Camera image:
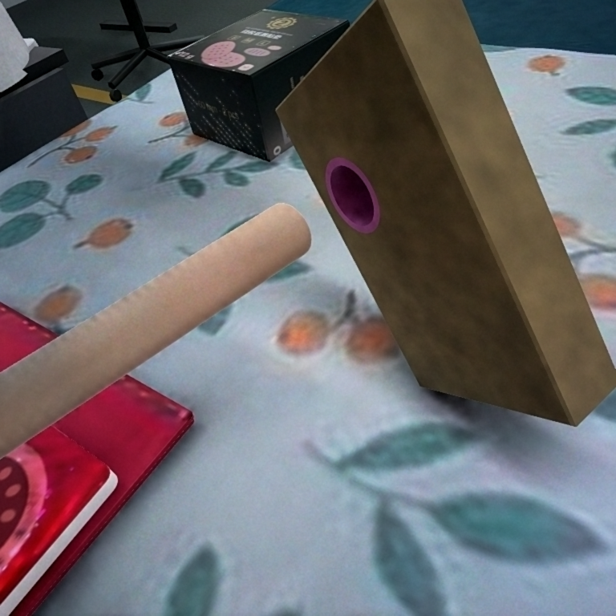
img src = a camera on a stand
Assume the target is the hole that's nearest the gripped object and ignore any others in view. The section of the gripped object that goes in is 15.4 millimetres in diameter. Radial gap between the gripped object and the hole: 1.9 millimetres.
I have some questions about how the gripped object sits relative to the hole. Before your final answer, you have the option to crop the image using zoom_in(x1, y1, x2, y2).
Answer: zoom_in(30, 10, 380, 360)
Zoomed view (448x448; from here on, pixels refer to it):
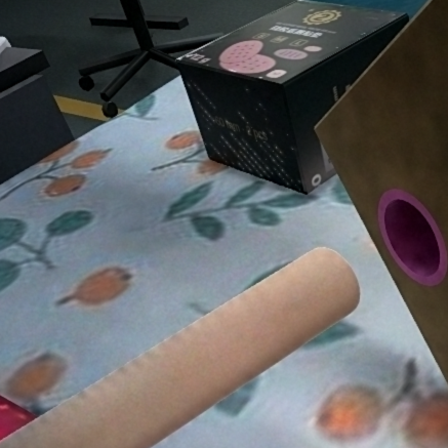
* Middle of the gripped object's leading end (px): (347, 271)
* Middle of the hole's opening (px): (411, 239)
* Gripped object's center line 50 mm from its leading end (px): (140, 404)
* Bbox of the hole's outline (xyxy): [384, 199, 440, 276]
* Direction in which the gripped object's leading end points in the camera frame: [0.76, -0.55, 0.34]
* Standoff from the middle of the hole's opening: 20 mm
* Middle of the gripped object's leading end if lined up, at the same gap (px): (342, 279)
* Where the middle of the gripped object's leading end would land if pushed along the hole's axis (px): (417, 230)

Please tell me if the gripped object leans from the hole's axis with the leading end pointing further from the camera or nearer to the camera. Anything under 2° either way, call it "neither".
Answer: neither

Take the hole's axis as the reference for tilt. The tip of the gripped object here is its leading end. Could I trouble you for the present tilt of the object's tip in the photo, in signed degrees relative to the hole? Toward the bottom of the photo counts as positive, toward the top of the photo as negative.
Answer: -2°

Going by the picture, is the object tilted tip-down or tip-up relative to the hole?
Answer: tip-up

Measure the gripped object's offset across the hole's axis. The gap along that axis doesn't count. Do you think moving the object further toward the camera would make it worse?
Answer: Yes

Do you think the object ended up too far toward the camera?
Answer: Yes
